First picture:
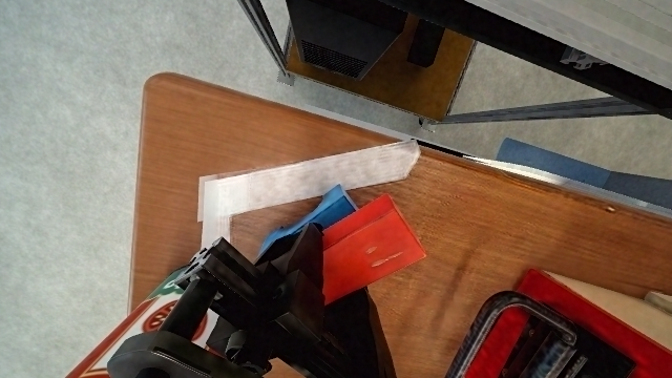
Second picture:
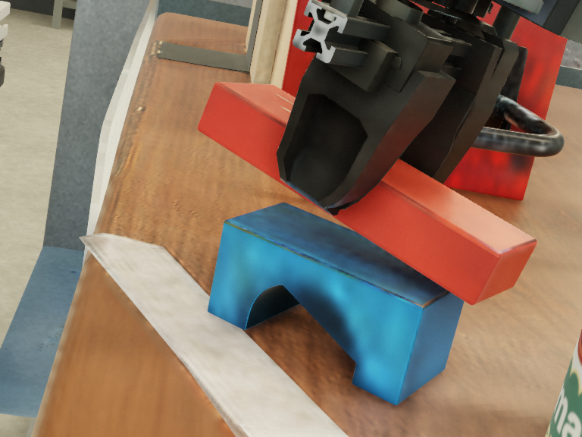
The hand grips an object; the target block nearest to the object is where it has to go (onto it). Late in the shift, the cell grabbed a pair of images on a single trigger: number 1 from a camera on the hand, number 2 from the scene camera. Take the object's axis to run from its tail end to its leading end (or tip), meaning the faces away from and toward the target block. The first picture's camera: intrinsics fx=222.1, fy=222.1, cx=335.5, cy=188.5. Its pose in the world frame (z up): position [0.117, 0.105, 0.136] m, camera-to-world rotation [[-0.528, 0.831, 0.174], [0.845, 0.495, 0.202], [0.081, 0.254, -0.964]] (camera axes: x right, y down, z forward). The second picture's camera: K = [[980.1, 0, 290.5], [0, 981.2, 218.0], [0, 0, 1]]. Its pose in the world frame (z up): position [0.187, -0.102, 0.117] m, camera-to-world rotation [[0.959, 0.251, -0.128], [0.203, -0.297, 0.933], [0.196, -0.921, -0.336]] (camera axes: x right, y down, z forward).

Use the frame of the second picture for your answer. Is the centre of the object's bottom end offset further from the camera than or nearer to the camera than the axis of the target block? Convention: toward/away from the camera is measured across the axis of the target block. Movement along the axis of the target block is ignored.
Further
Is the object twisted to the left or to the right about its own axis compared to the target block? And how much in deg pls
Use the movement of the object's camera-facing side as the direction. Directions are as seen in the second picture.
Left, 1 deg
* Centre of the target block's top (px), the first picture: (315, 247)
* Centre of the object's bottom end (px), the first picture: (324, 258)
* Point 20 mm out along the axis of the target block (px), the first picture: (315, 269)
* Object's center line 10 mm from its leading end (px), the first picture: (323, 273)
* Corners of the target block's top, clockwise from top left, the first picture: (254, 260), (344, 194), (375, 235), (289, 295)
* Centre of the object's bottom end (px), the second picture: (350, 207)
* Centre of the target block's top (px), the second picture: (346, 248)
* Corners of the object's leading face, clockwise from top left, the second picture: (194, 129), (253, 128), (513, 289), (472, 307)
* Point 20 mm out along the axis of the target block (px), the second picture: (363, 176)
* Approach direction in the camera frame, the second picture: [-0.20, 0.92, 0.34]
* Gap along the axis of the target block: 9.8 mm
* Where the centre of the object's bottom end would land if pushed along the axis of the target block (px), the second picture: (341, 241)
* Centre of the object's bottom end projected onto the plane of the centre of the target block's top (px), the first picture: (323, 248)
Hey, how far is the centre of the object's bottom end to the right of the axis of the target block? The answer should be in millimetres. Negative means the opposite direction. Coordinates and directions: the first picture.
4.5
